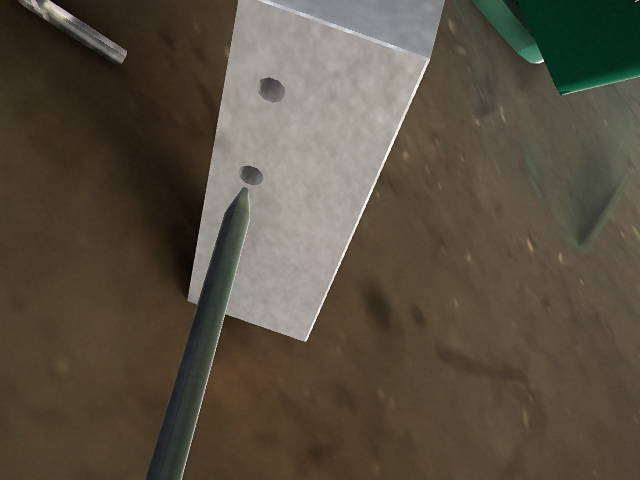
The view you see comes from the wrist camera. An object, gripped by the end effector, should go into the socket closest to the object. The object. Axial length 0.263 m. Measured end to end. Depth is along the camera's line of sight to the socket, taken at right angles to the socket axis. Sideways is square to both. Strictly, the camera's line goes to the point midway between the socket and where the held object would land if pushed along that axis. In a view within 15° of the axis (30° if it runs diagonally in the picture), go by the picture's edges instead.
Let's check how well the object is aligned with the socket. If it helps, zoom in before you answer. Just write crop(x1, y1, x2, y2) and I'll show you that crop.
crop(160, 130, 310, 280)
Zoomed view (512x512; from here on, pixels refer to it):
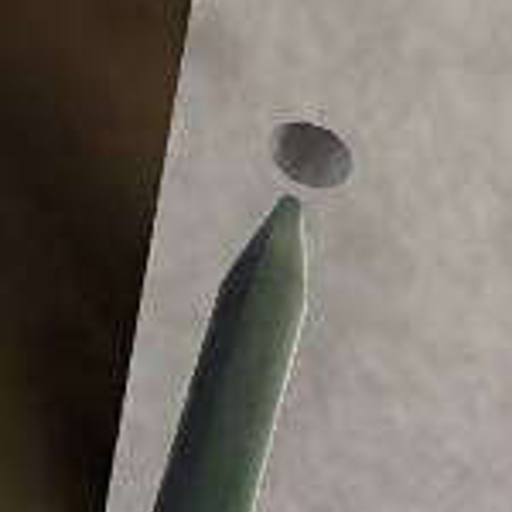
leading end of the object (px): [289, 205]
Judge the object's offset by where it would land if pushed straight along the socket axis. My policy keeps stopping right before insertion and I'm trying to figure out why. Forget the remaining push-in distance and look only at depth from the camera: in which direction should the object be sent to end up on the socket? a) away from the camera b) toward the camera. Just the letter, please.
a
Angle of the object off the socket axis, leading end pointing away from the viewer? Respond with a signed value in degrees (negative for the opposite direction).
5
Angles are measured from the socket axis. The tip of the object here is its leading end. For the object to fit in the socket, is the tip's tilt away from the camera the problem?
Yes
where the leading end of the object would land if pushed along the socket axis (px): [320, 134]
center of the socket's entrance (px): [310, 155]
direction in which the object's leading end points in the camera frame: [0.12, -0.71, 0.69]
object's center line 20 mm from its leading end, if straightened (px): [195, 417]
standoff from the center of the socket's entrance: 7.4 mm
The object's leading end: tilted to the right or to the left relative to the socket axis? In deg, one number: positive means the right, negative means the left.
-6
